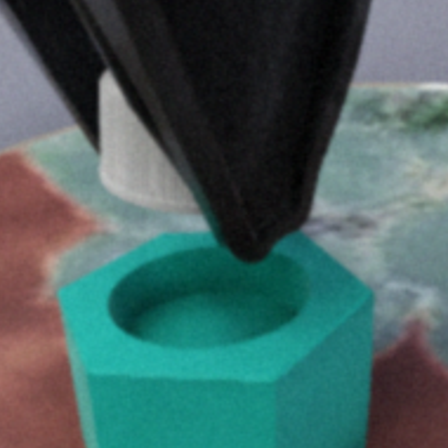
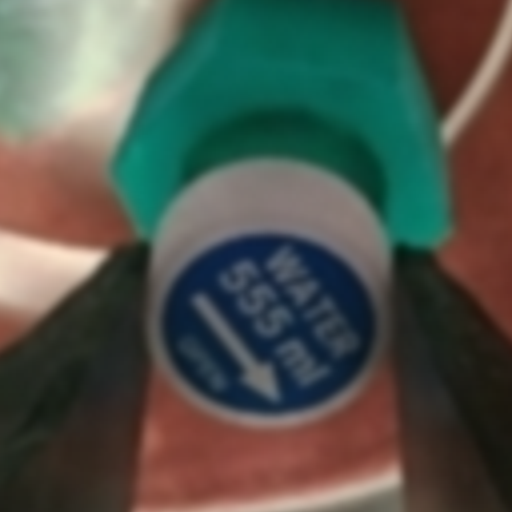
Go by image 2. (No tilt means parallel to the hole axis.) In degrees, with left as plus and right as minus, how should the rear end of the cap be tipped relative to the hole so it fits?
+3°
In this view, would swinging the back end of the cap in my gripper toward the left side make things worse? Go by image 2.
No
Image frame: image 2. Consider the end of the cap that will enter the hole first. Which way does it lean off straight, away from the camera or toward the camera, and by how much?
Away from the camera, 7°
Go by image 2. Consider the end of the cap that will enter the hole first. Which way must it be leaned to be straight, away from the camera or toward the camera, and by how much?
Toward the camera, 7°
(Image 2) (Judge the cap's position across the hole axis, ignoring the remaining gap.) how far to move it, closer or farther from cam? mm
farther, 2 mm
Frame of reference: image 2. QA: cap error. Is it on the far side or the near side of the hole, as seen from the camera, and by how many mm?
Near side, 2 mm
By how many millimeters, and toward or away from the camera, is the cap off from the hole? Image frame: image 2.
2 mm toward the camera.
